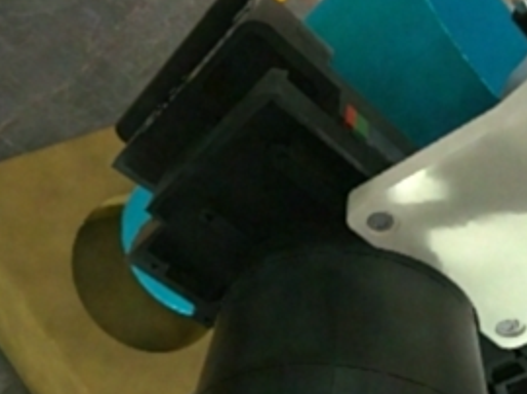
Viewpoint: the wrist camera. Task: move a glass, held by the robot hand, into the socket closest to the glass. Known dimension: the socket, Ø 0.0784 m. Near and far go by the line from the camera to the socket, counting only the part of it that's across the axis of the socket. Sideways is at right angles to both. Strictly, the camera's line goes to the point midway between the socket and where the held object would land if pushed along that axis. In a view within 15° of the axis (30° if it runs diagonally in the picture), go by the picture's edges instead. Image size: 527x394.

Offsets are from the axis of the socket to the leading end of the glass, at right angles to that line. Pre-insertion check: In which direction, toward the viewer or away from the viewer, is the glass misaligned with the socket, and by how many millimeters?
Away from the viewer, 21 mm
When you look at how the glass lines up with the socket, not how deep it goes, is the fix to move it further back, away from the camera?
No
